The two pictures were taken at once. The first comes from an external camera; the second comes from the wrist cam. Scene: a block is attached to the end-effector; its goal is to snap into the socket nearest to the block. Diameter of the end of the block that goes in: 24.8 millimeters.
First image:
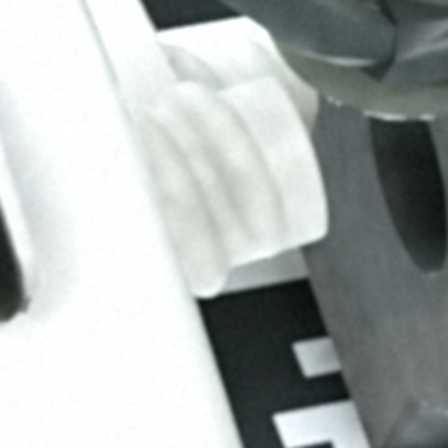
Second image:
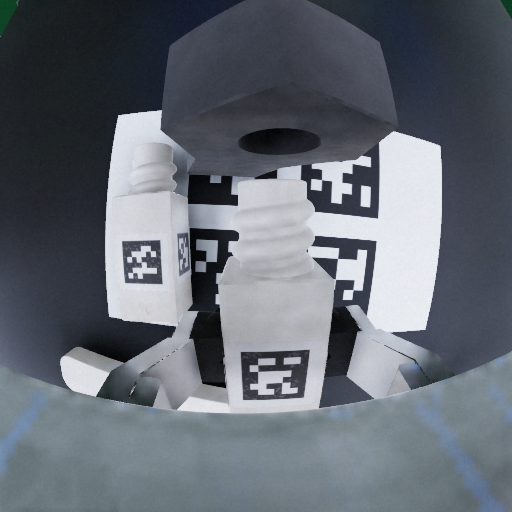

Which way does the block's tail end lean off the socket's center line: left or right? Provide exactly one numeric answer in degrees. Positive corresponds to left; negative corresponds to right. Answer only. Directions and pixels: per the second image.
1
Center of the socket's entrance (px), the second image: [279, 143]
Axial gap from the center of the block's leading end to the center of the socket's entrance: 12.9 mm
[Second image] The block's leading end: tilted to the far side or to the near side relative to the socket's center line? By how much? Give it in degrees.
Near side, 6 degrees
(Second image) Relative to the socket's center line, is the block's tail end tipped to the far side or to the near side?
Far side
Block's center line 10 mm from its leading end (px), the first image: [218, 181]
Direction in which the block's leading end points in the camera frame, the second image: [-0.02, -0.97, -0.22]
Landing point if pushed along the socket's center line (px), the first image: [399, 131]
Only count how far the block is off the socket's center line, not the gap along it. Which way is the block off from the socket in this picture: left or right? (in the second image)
left
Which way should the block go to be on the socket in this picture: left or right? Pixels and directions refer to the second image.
right
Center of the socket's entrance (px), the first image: [408, 168]
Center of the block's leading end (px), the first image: [297, 155]
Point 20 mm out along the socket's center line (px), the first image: [249, 207]
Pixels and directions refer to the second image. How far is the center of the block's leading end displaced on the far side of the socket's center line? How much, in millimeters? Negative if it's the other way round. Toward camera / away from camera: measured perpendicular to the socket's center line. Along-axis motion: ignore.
-3.7
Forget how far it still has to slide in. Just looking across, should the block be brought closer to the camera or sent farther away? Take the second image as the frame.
farther away
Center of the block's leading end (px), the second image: [272, 181]
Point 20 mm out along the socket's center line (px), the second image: [281, 206]
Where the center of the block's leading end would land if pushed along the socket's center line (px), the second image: [270, 139]
